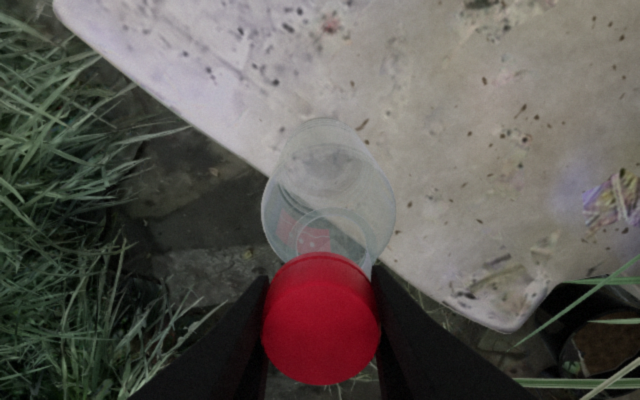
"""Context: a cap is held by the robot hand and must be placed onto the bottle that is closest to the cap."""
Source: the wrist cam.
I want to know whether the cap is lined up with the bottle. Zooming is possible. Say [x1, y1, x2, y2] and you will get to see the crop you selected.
[190, 200, 370, 380]
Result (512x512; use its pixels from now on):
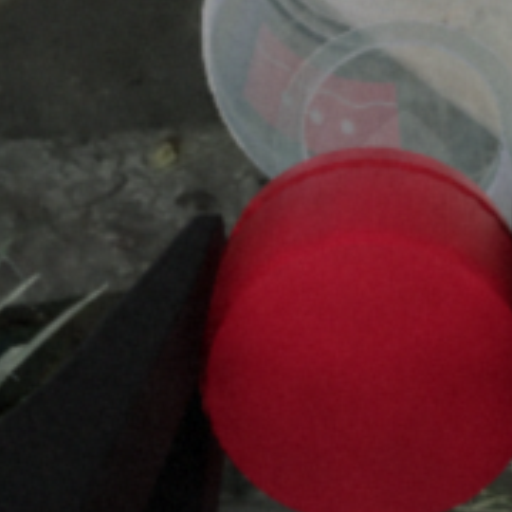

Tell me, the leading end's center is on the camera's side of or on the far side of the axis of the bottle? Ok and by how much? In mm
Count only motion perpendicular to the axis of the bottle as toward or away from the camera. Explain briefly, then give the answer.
Leading end at [371, 285], bottle at [408, 205]
Gap along the axis ≈ 10.2 mm
Pushed straight on, it lands at [370, 235]
Its miss has a component of 27.5 px away from the camera
Scale that way ≈ 7.8 px/mm
Offset = 27.5 / 7.8 = 3.5 mm
=> Far side, 3.5 mm

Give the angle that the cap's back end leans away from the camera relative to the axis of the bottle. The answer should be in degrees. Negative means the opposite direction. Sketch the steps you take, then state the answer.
If it were straight, the cap would be seen about 33° from end-on
It's seen about 31° from end-on
Its back end leans 33 - 31 = 2° towards the camera, so its leading end points away from the camera
=> -2

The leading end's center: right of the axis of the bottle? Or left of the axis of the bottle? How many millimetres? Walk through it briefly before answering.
Leading end at [371, 285], bottle at [408, 205]
Gap along the axis ≈ 10.2 mm
Pushed straight on, it lands at [370, 235]
Its miss has a component of 39.6 px left
Scale that way ≈ 8.79 px/mm
Offset = 39.6 / 8.79 = 4.5 mm
=> Left, 4.5 mm

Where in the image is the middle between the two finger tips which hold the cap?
[370, 243]

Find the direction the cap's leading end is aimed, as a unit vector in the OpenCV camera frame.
[0.01, -0.28, 0.96]
